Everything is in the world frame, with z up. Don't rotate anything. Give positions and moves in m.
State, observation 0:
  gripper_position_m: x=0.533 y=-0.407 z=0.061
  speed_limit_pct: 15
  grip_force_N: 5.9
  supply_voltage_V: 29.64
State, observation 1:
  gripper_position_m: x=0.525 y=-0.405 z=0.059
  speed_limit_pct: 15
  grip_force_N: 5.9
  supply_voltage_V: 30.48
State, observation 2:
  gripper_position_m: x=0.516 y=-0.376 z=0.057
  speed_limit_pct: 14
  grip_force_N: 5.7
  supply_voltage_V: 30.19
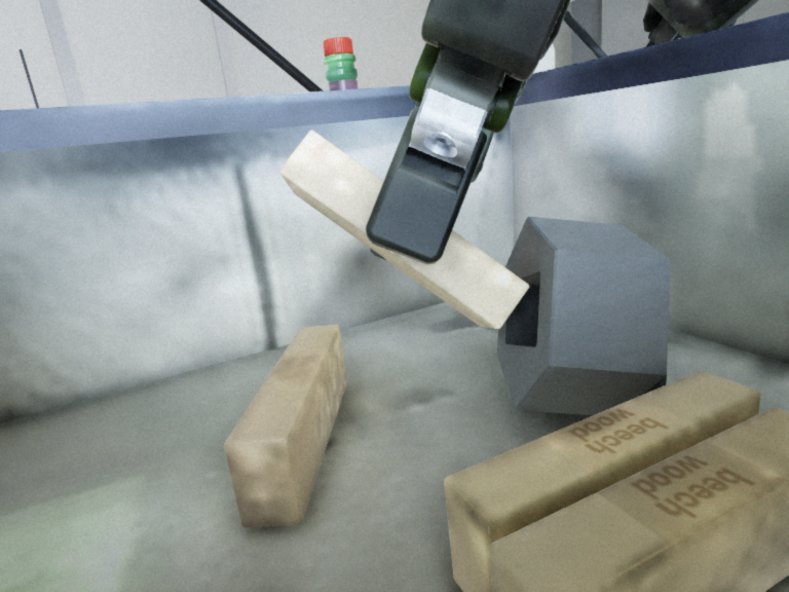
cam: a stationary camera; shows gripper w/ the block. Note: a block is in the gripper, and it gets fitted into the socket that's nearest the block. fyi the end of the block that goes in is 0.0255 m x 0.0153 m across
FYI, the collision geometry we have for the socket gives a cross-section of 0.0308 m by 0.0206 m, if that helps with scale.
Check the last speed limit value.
14%
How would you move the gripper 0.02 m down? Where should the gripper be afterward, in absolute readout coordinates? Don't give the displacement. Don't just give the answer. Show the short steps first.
Now at x=0.516 y=-0.376 z=0.057
Move by x=0.000 y=0.000 z=-0.020
x: 0.516 + 0.000 = 0.516
y: -0.376 + 0.000 = -0.376
z: 0.057 - 0.020 = 0.037
Final answer: x=0.516 y=-0.376 z=0.037
